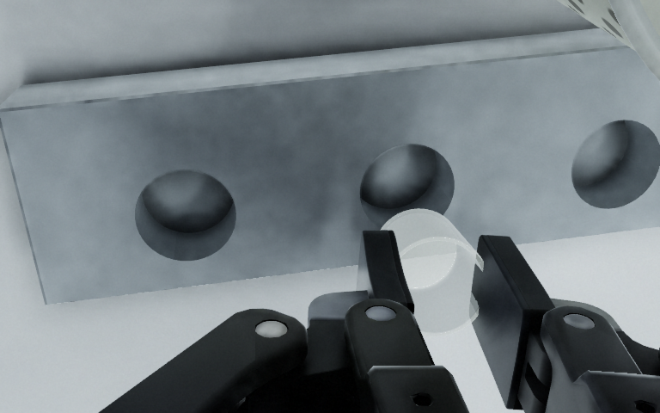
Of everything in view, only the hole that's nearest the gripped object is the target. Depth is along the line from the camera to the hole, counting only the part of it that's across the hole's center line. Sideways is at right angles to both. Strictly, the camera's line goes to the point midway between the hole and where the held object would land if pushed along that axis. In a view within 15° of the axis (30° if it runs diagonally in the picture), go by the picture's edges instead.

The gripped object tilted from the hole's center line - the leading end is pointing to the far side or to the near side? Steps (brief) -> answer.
If it were straight, the gripped object would be seen about 30° from end-on
It's seen about 19° from end-on
Its back end leans 30 - 19 = 11° to the near side, so its leading end points to the far side
=> Far side
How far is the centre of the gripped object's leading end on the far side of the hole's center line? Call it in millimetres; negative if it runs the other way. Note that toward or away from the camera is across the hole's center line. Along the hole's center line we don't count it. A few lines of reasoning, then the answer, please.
Leading end at [416, 250], hole at [407, 190]
Gap along the axis ≈ 4.4 mm
Pushed straight in, it lands at [412, 242]
Its miss has a component of 47.9 px to the far side
Scale that way ≈ 3.43 px/mm
Offset = 47.9 / 3.43 = 14.0 mm
=> +14.0
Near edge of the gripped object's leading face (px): [394, 213]
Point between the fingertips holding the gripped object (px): [430, 269]
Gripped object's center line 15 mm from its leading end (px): [426, 268]
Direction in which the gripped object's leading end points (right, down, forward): [-0.04, -0.24, 0.97]
